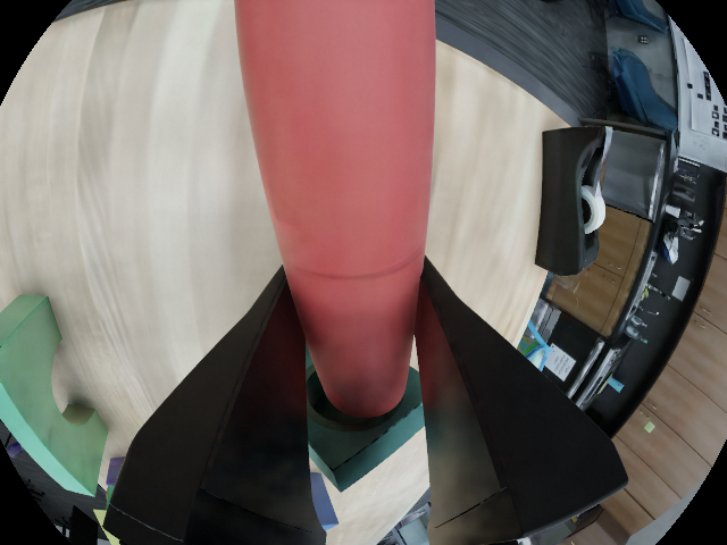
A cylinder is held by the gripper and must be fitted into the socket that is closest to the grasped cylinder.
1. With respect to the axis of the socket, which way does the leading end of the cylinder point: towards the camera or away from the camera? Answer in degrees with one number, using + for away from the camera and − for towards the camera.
13

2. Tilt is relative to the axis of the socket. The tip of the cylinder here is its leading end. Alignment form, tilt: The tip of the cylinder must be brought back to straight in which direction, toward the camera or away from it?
The tip must be brought back 13° toward the camera.

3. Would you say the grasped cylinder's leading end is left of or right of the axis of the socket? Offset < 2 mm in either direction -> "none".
right

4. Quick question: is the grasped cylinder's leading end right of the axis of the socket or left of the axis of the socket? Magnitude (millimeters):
right, 7 mm

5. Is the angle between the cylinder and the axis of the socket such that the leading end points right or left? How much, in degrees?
right, 1°

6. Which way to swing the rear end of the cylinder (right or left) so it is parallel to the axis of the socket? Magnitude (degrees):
right, 1°

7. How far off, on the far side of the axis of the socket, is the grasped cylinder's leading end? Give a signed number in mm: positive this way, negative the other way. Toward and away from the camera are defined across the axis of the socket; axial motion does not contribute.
-4

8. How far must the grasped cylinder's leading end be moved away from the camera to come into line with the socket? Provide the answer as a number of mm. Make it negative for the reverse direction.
4
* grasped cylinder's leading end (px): (363, 381)
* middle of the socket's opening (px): (349, 388)
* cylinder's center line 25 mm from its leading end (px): (361, 351)
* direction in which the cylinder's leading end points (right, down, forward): [0.04, 0.77, 0.64]
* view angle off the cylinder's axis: 28°
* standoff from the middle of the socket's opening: 9 mm
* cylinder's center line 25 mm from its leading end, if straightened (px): (361, 340)
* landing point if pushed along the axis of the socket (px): (364, 392)
